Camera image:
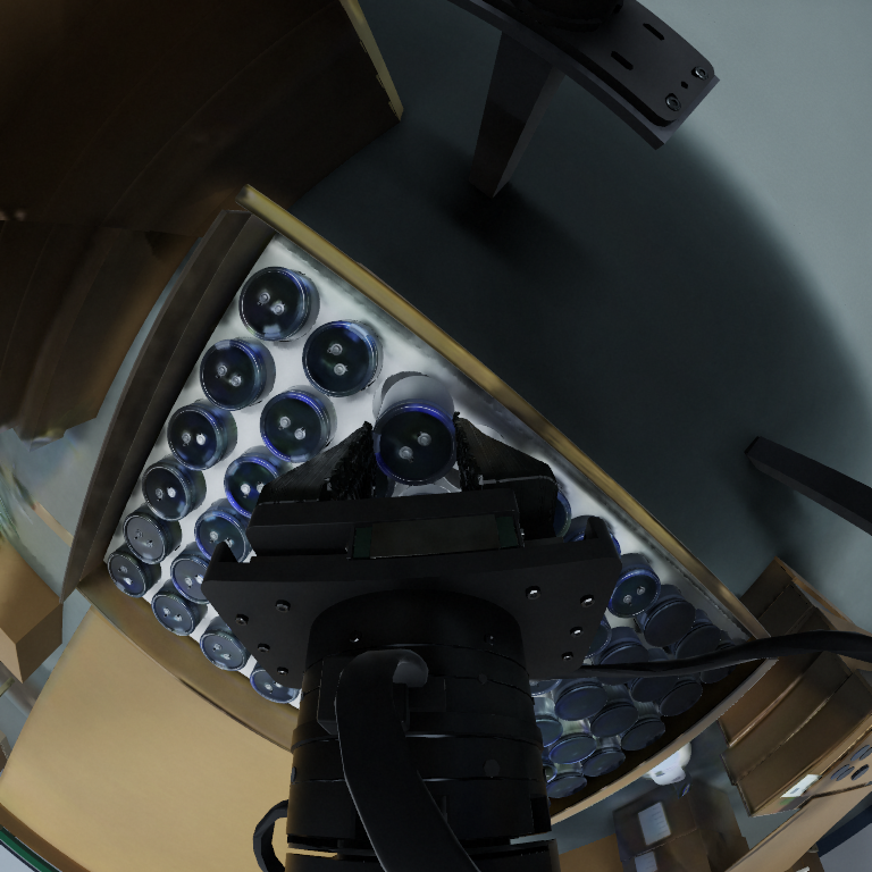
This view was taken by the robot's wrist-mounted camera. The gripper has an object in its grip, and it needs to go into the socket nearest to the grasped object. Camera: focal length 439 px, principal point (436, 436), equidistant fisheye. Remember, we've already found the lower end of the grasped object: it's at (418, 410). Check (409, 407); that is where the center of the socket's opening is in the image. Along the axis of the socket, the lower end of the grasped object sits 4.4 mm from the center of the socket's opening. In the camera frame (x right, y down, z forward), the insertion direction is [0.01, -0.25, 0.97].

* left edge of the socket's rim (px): (372, 407)
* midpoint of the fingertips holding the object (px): (414, 432)
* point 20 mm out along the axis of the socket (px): (406, 415)
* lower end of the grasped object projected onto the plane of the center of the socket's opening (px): (418, 408)
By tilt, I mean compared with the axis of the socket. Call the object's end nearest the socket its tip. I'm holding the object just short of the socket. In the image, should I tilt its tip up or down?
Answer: Down
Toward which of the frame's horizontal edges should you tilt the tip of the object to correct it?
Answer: Toward the bottom edge
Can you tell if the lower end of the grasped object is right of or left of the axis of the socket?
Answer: right
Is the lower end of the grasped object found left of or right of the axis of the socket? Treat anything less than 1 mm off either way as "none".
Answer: right
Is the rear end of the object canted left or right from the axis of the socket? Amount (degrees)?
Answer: right, 1°
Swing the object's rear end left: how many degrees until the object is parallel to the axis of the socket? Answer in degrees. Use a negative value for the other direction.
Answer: 1
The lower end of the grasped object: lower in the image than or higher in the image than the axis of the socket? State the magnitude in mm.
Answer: 0 mm
